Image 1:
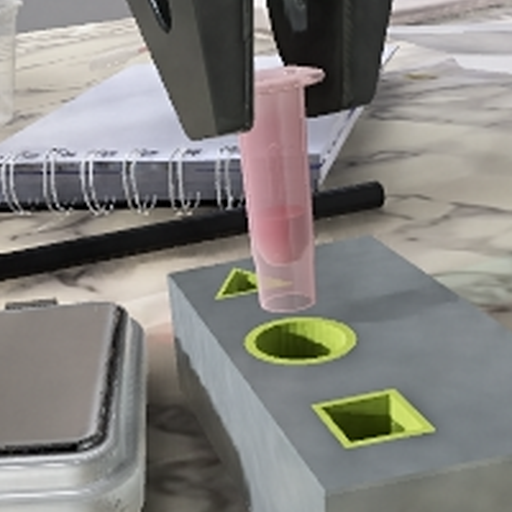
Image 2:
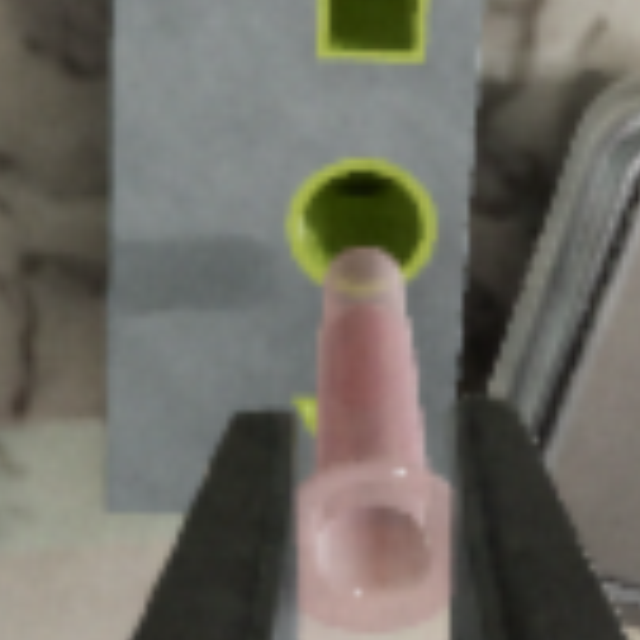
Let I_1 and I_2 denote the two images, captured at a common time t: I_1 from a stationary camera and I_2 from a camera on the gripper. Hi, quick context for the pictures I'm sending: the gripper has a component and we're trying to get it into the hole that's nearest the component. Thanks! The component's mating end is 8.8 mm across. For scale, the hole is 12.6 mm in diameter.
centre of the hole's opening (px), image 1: (299, 339)
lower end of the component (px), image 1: (288, 302)
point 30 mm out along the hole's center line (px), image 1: (287, 135)
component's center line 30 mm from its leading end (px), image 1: (268, 95)
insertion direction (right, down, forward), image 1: [0.17, 0.91, 0.38]
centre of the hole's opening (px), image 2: (361, 227)
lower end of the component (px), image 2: (362, 281)
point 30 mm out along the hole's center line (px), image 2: (369, 422)
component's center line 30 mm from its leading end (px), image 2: (372, 525)
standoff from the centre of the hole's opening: 4.6 mm
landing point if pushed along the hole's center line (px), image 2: (361, 257)
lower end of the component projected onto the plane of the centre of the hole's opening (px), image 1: (290, 331)
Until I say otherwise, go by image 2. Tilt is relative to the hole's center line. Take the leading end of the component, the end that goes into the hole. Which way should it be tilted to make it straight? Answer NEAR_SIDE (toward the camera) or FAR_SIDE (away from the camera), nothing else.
FAR_SIDE
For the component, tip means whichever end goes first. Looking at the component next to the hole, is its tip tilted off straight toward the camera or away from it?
Its tip is tilted off toward the camera.
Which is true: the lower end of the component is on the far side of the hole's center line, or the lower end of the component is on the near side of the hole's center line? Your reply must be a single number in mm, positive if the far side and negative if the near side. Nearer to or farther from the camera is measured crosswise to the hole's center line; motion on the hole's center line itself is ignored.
3.3
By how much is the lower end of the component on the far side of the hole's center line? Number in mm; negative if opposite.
3.3
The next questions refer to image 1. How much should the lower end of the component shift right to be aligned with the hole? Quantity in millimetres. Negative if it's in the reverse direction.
1.2
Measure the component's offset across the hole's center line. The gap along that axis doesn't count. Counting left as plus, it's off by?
1.2 mm
